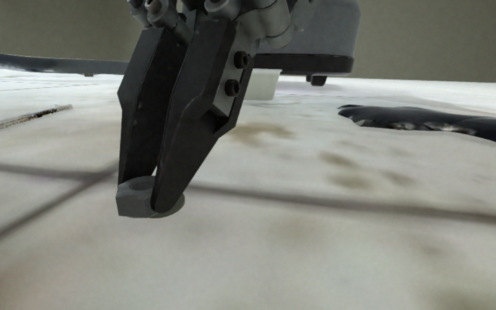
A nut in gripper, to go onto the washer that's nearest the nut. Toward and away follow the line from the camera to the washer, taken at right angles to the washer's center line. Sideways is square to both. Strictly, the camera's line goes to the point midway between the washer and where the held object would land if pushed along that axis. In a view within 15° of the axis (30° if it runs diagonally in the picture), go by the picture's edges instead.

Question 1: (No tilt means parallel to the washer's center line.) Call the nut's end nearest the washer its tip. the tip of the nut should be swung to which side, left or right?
right
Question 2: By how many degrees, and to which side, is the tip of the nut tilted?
2.4° to the left
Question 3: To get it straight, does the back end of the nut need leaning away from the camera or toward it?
Toward the camera
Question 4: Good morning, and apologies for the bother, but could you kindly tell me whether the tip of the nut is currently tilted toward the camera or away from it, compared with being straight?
Toward
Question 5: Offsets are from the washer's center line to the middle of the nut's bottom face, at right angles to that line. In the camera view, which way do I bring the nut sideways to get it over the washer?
To the right
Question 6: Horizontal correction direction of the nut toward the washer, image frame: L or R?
R
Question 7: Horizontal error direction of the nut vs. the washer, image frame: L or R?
L
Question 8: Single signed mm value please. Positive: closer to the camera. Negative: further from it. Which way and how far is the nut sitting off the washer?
3.8
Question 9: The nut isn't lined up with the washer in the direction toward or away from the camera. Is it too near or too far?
Too near
